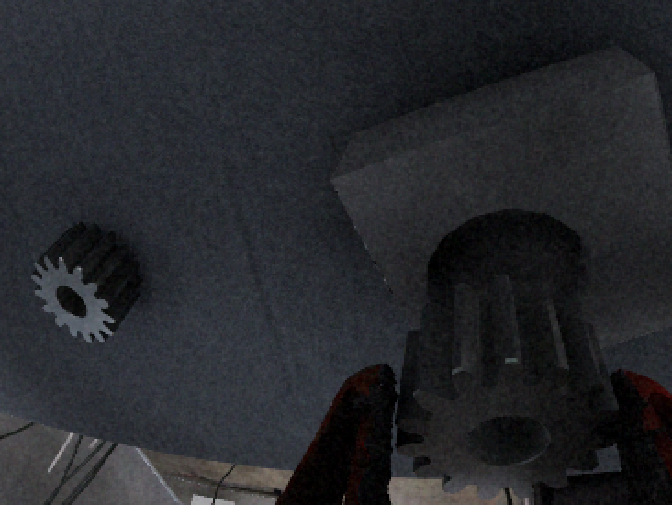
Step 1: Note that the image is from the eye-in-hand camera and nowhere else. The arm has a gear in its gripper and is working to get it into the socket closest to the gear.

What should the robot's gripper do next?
Swing the gear's tail end 4° away from the camera, pivoting on its leading end. Shift the gear 4 mm right and 4 mm away from the camera. Then guide it straight in.
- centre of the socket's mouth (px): (510,282)
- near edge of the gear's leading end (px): (491,274)
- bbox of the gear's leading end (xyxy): [406, 273, 593, 415]
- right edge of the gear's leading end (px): (595,342)
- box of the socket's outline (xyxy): [426, 210, 591, 343]
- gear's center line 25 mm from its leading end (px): (508,442)
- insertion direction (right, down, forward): [-0.01, -0.53, 0.85]
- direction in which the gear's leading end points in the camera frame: [0.00, -0.47, 0.88]
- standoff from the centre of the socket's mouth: 31 mm
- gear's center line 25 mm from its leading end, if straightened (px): (508,446)
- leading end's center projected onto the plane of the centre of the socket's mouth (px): (493,272)
